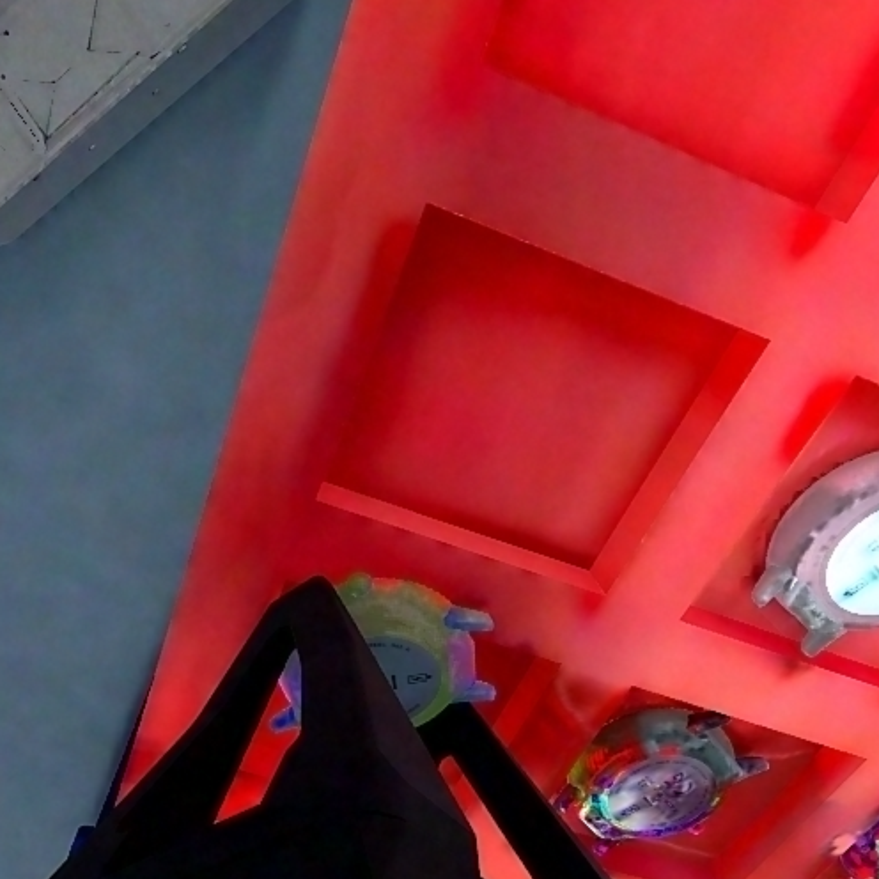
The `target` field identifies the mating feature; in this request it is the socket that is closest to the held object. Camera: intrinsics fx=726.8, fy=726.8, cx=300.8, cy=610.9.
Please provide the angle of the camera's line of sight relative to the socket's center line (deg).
40 deg
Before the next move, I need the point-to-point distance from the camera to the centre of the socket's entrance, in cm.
18.1 cm
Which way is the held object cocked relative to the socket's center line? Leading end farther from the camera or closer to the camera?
Closer
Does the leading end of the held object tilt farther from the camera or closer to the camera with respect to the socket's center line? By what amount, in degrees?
Closer, 8 deg
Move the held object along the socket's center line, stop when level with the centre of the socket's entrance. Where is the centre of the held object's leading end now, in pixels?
(369, 637)
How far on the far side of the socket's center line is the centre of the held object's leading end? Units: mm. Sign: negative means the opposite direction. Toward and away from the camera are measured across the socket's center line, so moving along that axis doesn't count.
-23.6
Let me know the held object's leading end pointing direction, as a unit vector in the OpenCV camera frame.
[-0.03, -0.64, 0.77]
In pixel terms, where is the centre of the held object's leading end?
(371, 649)
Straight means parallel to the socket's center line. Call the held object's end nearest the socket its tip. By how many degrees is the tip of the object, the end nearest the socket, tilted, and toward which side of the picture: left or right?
2° to the left
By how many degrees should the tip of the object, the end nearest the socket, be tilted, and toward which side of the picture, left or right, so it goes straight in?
2° to the right
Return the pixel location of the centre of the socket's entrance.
(379, 717)
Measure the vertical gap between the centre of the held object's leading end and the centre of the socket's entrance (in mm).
4.8 mm
